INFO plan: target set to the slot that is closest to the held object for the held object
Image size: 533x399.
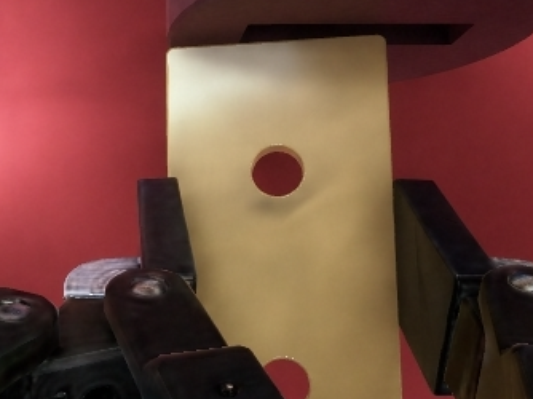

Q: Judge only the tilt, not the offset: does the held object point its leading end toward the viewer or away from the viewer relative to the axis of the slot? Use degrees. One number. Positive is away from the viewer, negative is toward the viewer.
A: 0

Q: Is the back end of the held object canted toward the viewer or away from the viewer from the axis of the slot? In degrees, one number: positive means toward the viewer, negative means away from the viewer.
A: 0

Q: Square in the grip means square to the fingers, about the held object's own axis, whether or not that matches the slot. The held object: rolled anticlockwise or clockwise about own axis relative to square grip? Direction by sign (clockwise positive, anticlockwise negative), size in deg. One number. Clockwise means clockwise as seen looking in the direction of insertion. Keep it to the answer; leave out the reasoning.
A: -10

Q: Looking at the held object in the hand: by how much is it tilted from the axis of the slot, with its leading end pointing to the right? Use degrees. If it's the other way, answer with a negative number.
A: 1

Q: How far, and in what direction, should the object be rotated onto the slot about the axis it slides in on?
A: 12 degrees clockwise

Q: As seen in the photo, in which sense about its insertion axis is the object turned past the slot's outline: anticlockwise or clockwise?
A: anticlockwise

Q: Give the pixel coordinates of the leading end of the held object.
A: (273, 49)

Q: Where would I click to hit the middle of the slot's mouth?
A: (353, 34)

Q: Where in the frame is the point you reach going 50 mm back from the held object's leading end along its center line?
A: (281, 314)

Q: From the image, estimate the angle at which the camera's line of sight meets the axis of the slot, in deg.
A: 70 degrees

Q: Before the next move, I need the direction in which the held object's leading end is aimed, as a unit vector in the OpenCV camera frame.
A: [0.00, -0.99, 0.13]

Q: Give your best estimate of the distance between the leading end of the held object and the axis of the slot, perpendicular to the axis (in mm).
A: 14.7 mm
